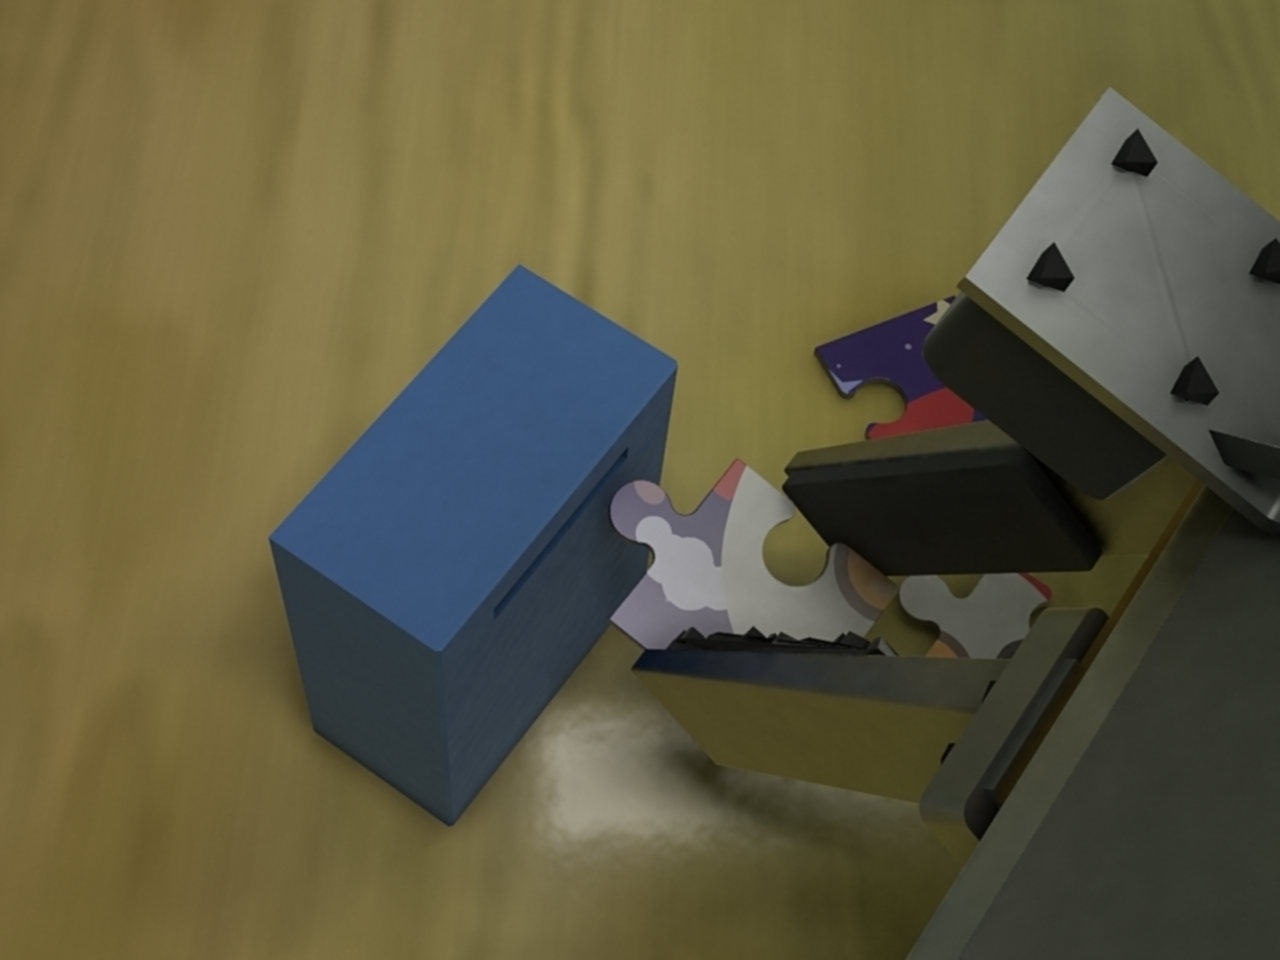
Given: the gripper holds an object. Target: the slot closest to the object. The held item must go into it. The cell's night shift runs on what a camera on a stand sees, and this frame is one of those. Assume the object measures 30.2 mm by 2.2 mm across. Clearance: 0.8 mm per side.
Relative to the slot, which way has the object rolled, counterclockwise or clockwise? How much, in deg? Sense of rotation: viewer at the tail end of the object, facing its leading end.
Counterclockwise, 12.7°
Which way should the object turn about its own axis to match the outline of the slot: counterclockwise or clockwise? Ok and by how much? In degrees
Clockwise, 12.7°
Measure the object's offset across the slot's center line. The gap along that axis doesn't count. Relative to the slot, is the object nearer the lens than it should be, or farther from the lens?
Farther
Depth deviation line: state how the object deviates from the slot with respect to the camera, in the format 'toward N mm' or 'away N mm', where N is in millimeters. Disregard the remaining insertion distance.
away 8.2 mm
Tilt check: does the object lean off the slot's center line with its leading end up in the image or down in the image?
Up
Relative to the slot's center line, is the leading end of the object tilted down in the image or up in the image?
Up
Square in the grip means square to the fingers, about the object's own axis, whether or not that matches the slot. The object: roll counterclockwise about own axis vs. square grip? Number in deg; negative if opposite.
+12.2
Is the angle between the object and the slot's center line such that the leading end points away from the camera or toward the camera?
Toward
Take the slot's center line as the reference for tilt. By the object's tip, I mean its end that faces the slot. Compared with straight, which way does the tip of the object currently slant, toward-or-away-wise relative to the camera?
Toward the camera
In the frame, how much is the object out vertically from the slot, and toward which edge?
8.7 mm, toward the top edge
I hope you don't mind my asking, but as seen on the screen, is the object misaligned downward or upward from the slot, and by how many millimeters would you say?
Upward, 8.7 mm
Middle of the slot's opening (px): [562, 531]
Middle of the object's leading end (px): [615, 492]
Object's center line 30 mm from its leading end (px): [779, 623]
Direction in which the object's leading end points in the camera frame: [-0.78, -0.62, 0.02]
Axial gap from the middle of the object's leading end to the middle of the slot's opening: 1.3 mm
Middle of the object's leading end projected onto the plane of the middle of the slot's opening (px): [607, 487]
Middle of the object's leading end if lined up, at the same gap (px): [570, 536]
